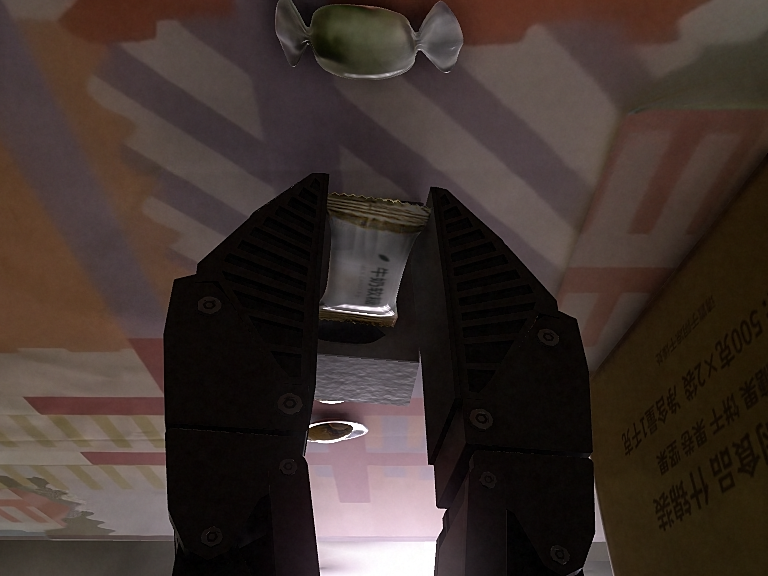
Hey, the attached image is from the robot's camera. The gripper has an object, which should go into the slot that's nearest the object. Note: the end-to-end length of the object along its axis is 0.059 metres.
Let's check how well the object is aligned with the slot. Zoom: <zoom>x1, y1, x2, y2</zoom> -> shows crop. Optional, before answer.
<zoom>230, 190, 430, 390</zoom>
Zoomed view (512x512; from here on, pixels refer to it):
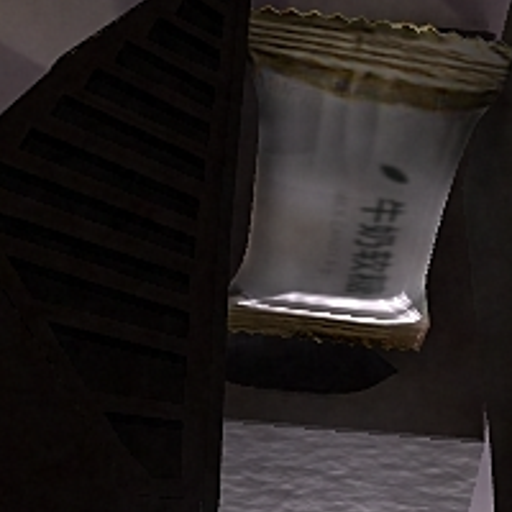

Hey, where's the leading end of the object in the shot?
(318,340)

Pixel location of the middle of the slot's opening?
(293,360)

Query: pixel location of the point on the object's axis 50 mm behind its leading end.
(370,74)

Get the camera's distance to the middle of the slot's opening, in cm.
21.4 cm

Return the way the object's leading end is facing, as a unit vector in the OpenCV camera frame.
[-0.14, 0.57, 0.81]

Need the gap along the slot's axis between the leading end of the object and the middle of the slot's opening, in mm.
2.1 mm

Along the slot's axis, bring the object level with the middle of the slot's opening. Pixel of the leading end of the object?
(317,349)

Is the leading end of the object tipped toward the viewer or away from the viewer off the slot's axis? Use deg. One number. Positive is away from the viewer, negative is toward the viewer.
-1

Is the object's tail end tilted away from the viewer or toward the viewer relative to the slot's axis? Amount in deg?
away, 1°

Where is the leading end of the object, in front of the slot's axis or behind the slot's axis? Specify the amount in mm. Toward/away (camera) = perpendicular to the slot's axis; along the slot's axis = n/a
behind, 1.9 mm

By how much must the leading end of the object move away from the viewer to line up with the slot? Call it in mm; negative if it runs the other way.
-1.9

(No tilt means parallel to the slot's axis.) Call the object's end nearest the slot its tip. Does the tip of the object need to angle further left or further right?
Further right
